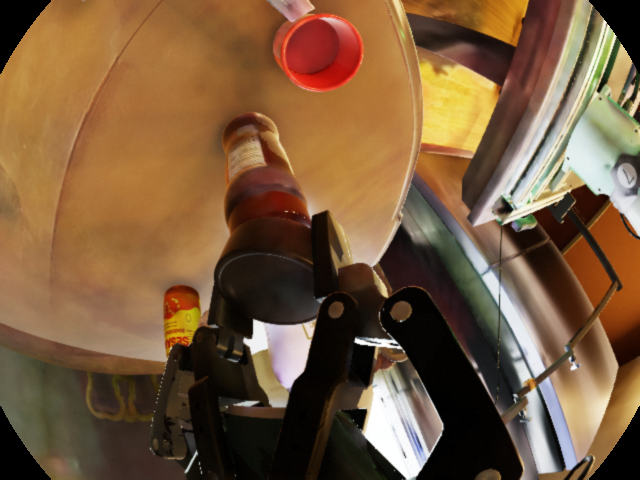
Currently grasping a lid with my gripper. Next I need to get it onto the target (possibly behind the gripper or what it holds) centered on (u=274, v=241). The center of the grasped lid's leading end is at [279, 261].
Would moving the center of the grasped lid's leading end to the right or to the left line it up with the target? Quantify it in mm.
0.1 mm right
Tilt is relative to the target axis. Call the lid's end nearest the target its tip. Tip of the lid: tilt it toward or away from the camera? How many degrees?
Toward, 15°
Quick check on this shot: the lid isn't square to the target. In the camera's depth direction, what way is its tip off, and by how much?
Away from the camera, 15°
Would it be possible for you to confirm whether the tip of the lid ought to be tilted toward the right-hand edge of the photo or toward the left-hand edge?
It ought to be tilted toward the left-hand edge.
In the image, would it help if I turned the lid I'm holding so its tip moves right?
No
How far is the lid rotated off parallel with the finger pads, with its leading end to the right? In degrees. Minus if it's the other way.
0
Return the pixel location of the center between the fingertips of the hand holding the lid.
[281, 243]
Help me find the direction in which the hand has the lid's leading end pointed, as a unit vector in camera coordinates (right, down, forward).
[0.05, -0.64, 0.77]
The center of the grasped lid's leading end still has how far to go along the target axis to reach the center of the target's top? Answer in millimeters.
12.0 mm
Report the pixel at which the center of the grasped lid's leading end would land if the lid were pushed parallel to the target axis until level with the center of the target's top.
[274, 241]
